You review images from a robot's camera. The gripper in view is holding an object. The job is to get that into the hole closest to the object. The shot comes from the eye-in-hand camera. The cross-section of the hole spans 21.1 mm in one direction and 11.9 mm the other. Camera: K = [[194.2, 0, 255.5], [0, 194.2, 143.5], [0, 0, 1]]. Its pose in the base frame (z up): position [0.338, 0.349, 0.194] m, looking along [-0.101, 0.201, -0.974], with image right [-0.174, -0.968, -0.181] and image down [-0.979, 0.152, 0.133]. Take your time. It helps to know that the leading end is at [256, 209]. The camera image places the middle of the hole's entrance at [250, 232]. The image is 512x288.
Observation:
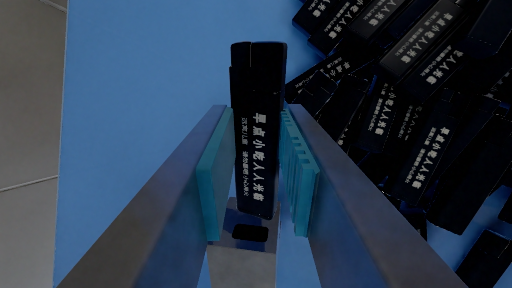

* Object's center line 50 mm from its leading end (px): [257, 118]
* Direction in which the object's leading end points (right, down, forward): [0.00, 0.90, 0.44]
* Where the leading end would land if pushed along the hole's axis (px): [257, 241]
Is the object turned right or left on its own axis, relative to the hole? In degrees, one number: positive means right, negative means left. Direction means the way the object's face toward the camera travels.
-13
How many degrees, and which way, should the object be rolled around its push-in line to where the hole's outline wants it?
13° counterclockwise.
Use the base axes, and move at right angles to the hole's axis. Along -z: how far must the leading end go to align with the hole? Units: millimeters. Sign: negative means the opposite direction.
6
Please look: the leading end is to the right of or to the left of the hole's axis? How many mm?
Right, 4 mm
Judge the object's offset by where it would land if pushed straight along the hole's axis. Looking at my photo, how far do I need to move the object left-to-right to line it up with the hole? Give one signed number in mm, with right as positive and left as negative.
-4 mm
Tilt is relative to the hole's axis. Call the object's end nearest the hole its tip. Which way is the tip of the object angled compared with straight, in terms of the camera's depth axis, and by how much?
Away from the camera, 6°
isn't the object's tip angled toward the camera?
no
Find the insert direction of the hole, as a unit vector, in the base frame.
[-0.96, 0.20, -0.22]
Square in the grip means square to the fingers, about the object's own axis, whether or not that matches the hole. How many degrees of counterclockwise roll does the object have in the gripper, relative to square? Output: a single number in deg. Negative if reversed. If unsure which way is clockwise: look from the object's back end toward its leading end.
-23
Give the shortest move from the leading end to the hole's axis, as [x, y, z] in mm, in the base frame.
[2.2, 4.8, -5.5]
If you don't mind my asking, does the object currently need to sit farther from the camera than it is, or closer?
farther
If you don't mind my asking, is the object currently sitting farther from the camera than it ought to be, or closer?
closer
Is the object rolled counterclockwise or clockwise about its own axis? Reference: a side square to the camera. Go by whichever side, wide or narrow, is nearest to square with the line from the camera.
Clockwise
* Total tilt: 6 deg
